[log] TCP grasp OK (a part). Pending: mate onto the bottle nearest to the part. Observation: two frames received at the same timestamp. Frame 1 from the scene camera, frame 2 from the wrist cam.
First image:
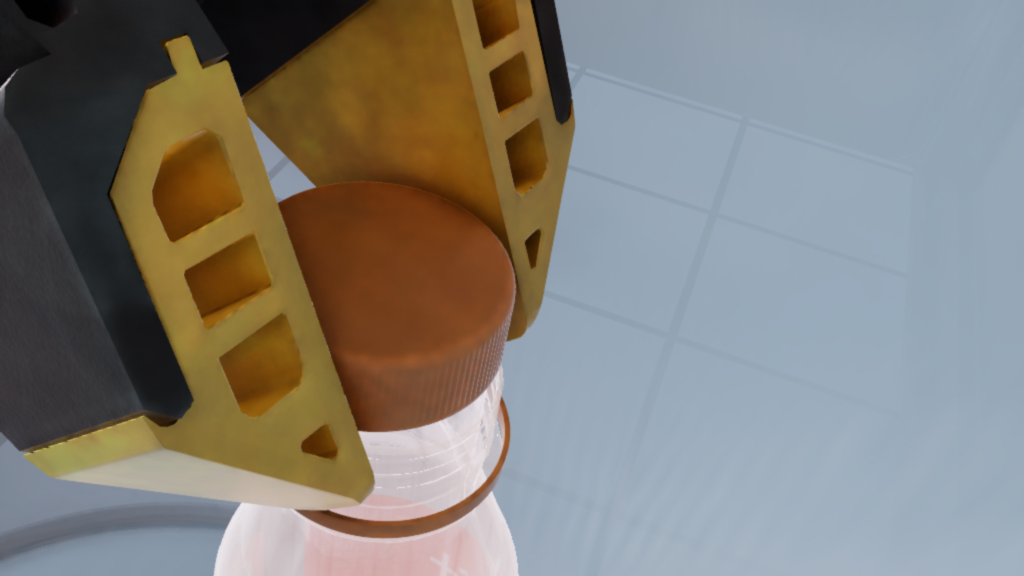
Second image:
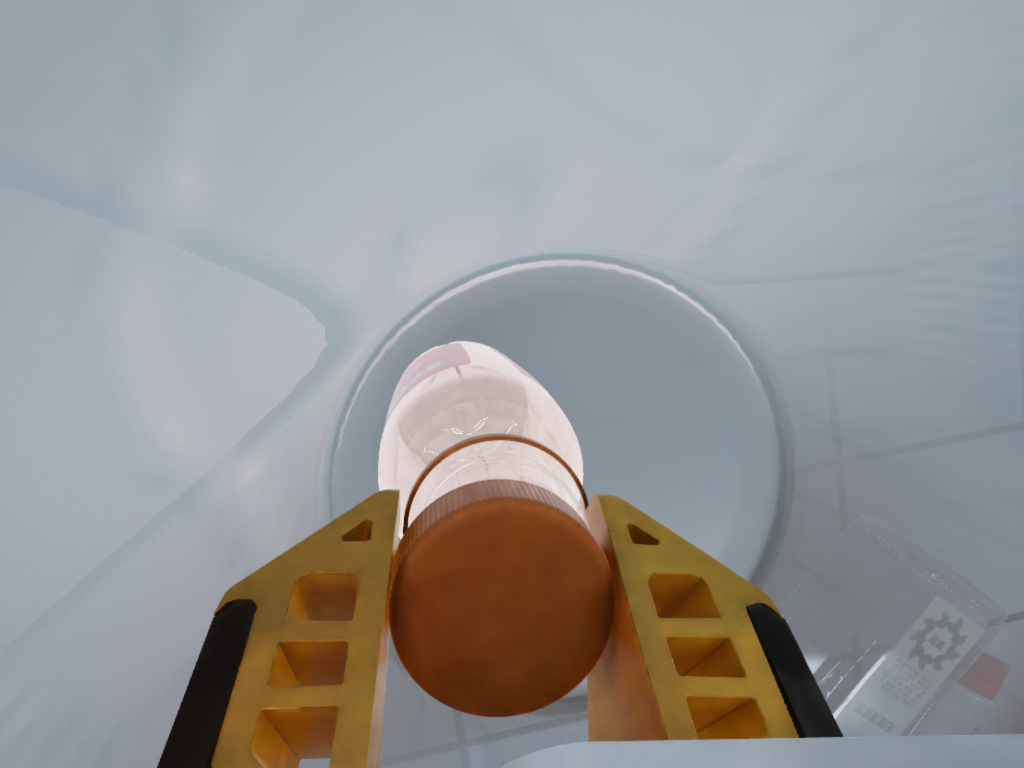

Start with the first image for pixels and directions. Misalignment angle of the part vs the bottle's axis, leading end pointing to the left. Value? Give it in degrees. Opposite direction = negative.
+1

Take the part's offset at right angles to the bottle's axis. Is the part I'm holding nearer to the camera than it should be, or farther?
It's farther than it should be.

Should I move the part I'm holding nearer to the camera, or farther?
I should move it nearer.

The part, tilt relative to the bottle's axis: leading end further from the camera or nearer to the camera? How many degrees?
Further, 1 deg

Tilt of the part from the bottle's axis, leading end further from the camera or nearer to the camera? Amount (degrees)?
Further, 1 deg
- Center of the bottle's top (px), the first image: [390, 365]
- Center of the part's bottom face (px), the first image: [372, 328]
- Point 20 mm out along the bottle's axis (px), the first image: [400, 264]
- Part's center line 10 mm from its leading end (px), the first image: [377, 279]
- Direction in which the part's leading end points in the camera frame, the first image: [-0.17, 0.73, 0.66]
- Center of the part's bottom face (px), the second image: [497, 581]
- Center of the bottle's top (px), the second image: [505, 550]
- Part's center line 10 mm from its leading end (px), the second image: [503, 603]
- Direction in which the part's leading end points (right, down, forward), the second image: [-0.13, -0.11, 0.99]
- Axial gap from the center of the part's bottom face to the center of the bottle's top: 3 mm
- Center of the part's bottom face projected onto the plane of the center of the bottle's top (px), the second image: [495, 574]
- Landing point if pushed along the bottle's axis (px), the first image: [371, 343]
